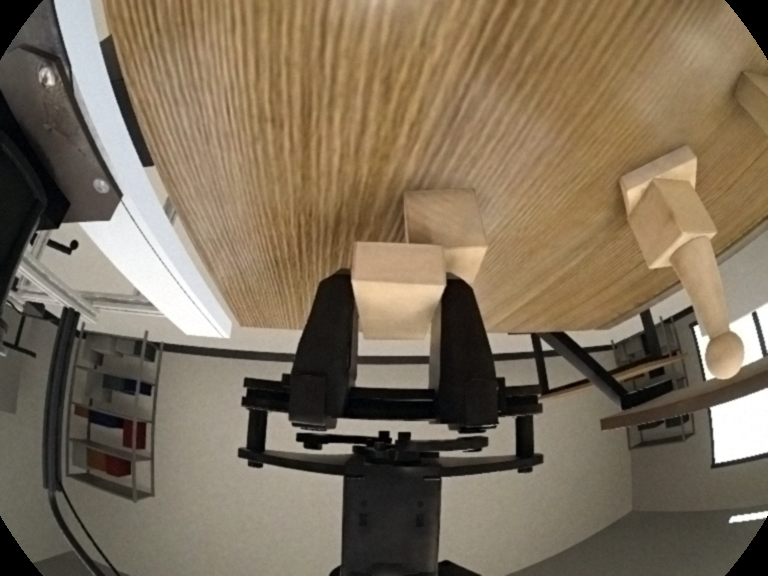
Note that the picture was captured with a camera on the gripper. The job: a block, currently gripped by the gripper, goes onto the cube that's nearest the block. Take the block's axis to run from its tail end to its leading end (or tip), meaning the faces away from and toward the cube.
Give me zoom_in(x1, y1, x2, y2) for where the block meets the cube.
zoom_in(220, 140, 540, 460)
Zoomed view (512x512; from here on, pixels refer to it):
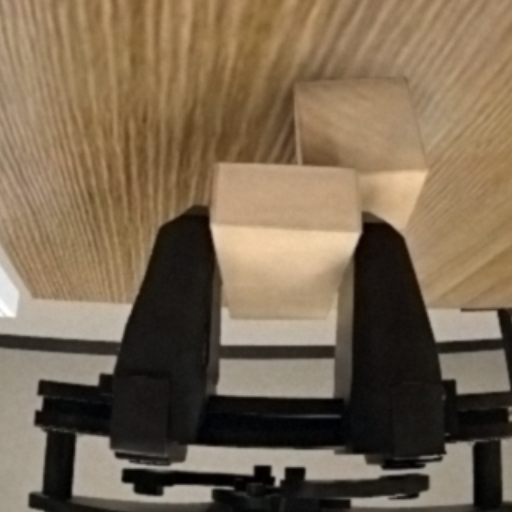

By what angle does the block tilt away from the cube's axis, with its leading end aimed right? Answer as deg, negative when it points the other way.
4

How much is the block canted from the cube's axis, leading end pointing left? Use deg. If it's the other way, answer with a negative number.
-4

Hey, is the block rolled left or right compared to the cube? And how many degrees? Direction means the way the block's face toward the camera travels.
5 degrees right

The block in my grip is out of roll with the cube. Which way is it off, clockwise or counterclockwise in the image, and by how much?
Clockwise, by 5°.
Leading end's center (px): (281, 231)
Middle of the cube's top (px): (362, 206)
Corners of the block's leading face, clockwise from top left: (214, 160), (360, 164), (324, 276), (230, 274)
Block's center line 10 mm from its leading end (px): (281, 268)
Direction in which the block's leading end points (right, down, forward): [0.03, -0.90, 0.43]
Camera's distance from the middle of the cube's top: 12.3 cm
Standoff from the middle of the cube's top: 4 mm
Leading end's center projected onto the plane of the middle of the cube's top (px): (280, 217)
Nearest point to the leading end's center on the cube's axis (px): (364, 221)
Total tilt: 4 degrees
